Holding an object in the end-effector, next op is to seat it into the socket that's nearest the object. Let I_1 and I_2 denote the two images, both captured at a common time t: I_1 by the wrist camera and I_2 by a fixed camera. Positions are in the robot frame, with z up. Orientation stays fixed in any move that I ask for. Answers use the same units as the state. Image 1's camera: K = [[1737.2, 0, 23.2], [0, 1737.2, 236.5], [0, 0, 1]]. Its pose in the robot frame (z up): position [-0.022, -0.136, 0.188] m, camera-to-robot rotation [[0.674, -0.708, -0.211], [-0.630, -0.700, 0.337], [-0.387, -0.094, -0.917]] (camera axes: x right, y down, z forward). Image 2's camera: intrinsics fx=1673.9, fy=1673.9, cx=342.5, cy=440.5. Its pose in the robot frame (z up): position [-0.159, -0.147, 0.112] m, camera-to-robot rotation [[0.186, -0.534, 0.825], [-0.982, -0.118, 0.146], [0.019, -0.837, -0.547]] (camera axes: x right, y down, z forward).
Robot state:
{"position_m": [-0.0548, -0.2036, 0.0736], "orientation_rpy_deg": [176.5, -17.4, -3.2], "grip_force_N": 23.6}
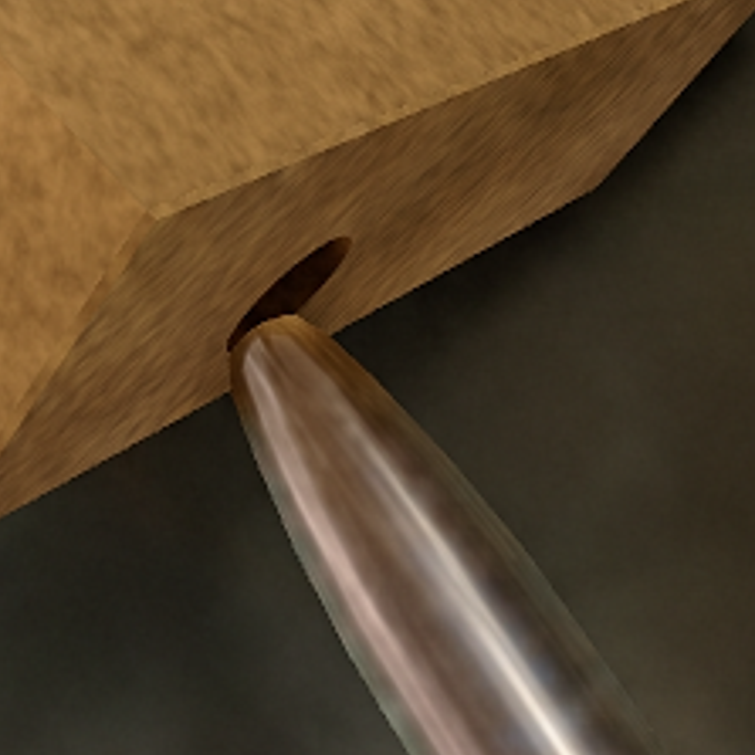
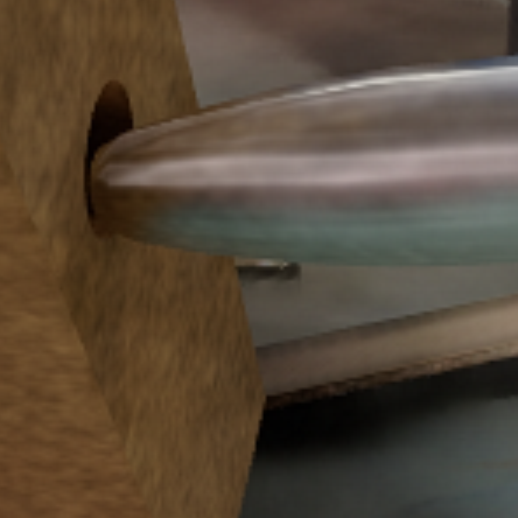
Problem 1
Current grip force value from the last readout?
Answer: 23.6 N
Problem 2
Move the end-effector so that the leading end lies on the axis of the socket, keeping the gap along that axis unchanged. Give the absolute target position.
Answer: [-0.0509, -0.2036, 0.0742]
